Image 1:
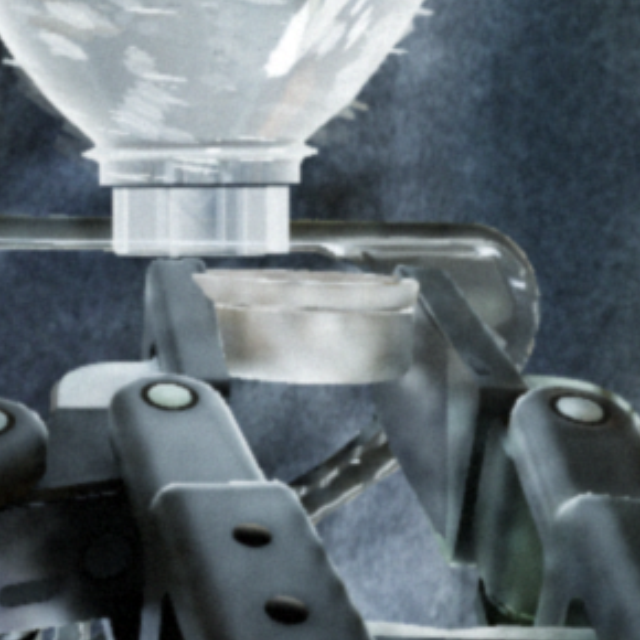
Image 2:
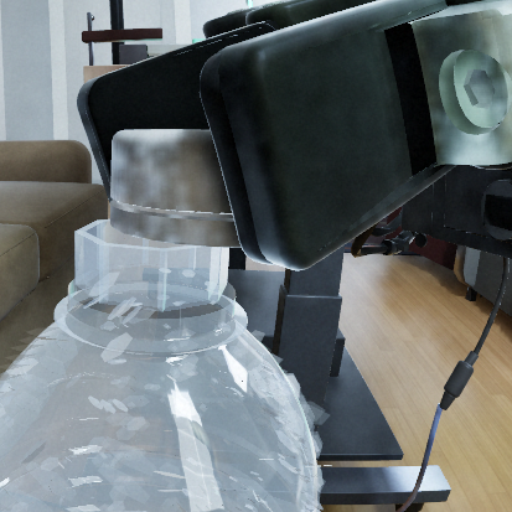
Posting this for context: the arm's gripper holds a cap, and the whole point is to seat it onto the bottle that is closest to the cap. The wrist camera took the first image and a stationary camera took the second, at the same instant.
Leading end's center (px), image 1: (302, 276)
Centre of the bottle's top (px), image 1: (199, 251)
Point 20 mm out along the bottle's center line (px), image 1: (199, 405)
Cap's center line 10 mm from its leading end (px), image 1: (299, 354)
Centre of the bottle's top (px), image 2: (153, 231)
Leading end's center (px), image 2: (220, 225)
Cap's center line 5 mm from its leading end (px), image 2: (221, 185)
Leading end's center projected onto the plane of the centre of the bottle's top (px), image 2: (219, 249)
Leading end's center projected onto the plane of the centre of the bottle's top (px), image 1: (302, 251)
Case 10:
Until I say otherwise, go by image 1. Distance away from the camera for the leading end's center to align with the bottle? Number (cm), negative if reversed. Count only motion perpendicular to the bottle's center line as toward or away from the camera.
0.06
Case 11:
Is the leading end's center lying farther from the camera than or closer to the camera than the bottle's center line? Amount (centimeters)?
Closer, 0.06 cm
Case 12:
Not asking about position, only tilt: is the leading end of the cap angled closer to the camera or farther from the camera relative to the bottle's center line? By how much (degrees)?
Farther, 1°
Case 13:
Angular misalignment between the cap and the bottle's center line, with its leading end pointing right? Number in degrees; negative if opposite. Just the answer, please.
2
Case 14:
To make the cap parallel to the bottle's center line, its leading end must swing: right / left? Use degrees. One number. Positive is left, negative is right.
2
